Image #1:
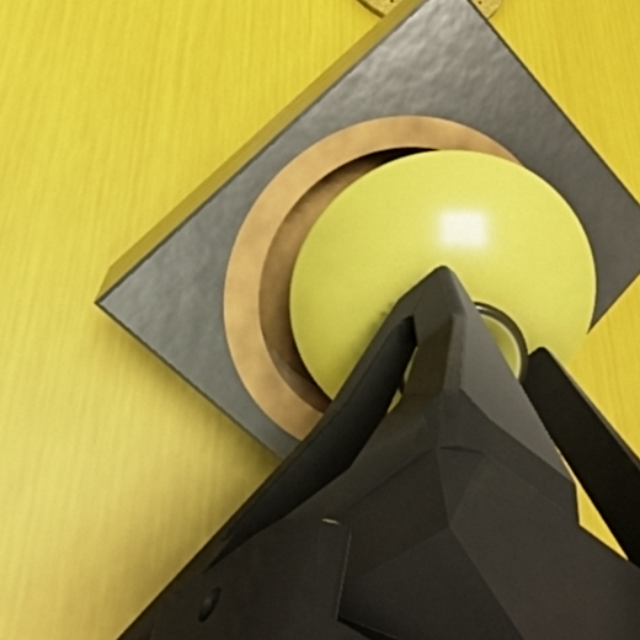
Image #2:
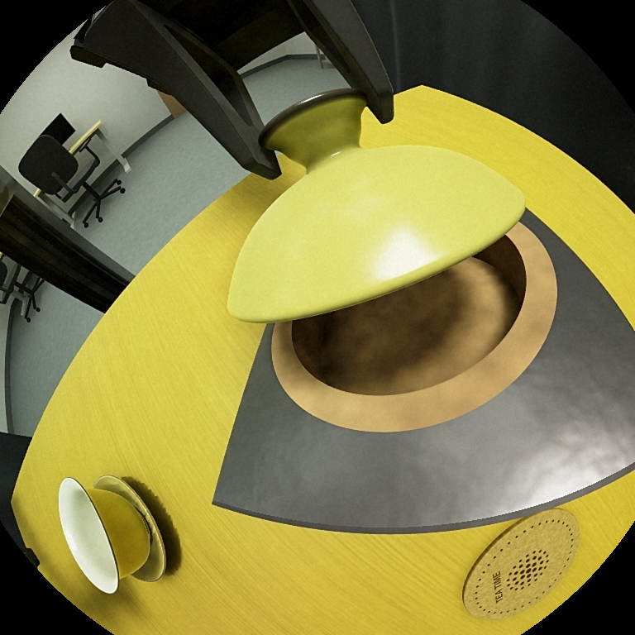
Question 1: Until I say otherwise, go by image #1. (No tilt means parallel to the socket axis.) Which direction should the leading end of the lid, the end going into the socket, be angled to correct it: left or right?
left

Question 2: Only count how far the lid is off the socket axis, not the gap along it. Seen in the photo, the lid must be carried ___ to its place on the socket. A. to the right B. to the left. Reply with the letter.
B

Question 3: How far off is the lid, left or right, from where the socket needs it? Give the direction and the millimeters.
5.1 mm right

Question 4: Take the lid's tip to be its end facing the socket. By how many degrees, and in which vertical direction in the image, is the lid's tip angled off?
8° up

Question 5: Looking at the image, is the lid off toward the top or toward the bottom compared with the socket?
It's off toward the top of the image.

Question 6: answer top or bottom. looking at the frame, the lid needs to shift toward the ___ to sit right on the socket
bottom
